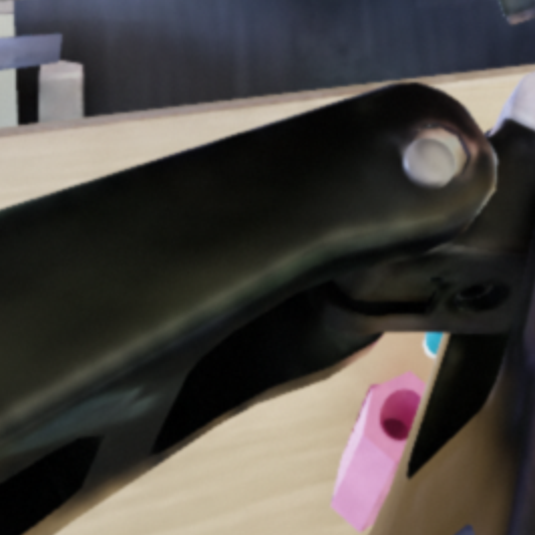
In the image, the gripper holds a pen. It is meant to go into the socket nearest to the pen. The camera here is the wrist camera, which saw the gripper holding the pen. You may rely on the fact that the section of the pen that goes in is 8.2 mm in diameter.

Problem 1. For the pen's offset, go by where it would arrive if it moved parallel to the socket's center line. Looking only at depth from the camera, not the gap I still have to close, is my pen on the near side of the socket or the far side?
It's on the near side.
